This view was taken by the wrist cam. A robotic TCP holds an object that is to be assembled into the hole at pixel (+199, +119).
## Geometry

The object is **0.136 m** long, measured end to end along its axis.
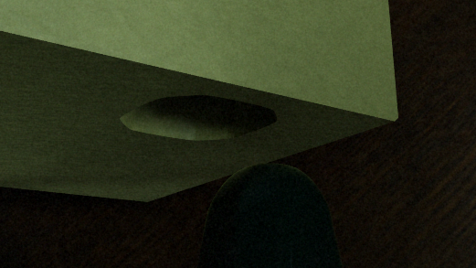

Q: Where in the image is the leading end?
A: (268, 165)
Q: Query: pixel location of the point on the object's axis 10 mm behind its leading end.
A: (270, 245)
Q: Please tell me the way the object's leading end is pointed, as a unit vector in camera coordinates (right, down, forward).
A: [-0.03, -0.94, 0.33]
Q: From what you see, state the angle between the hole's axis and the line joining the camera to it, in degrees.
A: 73
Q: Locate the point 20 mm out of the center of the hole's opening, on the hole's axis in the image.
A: (198, 260)
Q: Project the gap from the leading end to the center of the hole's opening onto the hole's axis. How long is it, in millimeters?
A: 9.9 mm
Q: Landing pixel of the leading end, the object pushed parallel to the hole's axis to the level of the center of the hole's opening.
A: (266, 92)
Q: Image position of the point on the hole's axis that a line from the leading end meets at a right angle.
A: (199, 187)
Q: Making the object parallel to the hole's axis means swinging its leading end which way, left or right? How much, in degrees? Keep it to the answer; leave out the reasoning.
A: 0°
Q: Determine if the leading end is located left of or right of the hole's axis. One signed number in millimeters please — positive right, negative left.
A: 9.3
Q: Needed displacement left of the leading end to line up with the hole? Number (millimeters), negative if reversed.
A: 9.3
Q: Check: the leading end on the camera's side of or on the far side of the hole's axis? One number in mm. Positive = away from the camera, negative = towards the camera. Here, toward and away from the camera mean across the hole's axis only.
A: -12.1
